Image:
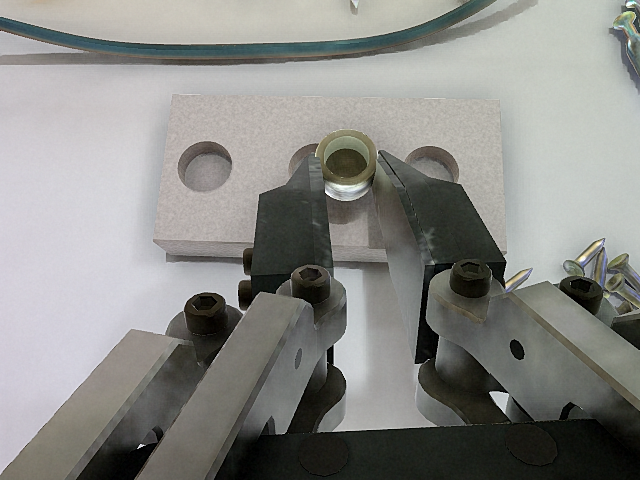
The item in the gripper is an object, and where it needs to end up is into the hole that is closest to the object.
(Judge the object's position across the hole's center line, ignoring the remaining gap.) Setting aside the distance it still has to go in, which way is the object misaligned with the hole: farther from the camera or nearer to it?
Nearer
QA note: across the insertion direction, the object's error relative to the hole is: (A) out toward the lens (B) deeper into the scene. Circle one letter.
A
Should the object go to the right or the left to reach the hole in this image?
The left
